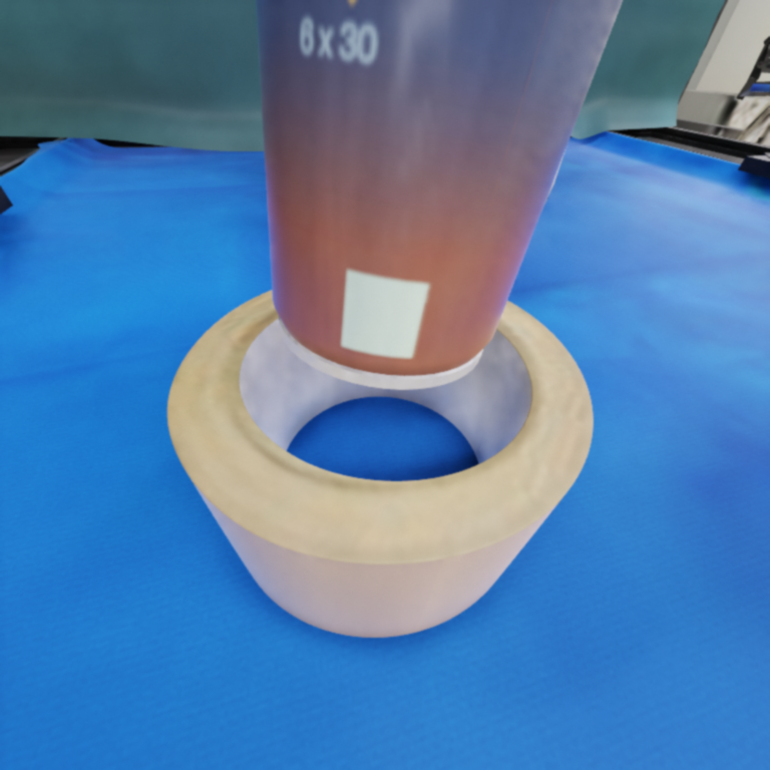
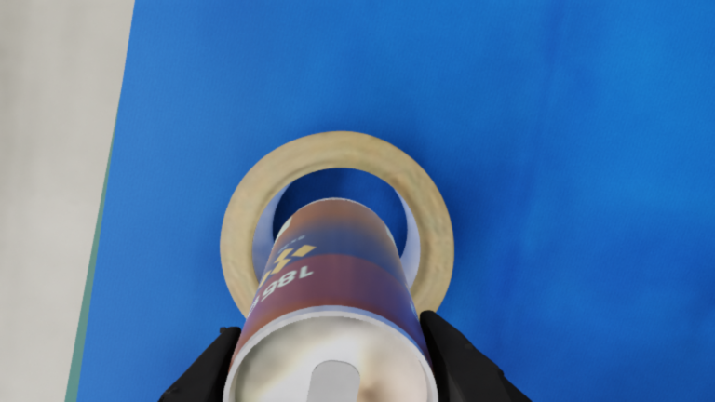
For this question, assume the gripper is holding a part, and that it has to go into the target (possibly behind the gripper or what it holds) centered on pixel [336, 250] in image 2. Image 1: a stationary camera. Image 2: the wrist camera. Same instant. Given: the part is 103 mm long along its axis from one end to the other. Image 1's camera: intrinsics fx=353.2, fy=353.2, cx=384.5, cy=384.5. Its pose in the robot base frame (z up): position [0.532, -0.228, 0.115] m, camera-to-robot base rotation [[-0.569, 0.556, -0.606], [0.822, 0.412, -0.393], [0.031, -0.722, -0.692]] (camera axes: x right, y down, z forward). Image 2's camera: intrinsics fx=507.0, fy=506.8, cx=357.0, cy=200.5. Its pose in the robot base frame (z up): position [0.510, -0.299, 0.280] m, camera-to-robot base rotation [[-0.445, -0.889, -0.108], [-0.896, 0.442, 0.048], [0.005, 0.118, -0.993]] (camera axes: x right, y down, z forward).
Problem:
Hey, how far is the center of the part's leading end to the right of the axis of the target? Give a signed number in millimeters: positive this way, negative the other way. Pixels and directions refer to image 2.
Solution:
0.1
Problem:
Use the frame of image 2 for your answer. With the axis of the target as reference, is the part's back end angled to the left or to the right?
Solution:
right
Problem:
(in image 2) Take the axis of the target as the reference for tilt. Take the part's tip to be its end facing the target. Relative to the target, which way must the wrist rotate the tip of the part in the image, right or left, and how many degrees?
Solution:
Right, 2 degrees
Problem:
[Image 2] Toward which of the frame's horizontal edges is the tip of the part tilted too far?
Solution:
Toward the top edge
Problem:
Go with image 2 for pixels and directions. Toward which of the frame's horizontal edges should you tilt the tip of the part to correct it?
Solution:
Toward the bottom edge
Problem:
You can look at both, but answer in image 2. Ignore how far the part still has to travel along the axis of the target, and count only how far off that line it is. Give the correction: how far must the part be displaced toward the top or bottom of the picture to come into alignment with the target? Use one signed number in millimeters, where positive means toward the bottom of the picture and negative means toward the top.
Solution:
+1.0 mm
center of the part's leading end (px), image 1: (383, 325)
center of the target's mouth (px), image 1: (385, 359)
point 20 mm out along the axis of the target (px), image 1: (388, 294)
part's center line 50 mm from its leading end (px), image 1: (425, 55)
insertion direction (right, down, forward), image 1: [-0.03, 0.72, 0.69]
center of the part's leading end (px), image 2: (335, 253)
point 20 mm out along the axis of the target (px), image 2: (334, 260)
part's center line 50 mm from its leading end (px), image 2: (333, 306)
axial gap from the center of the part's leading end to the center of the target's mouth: 11.5 mm
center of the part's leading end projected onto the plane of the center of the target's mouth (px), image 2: (336, 248)
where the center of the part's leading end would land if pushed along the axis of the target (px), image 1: (382, 360)
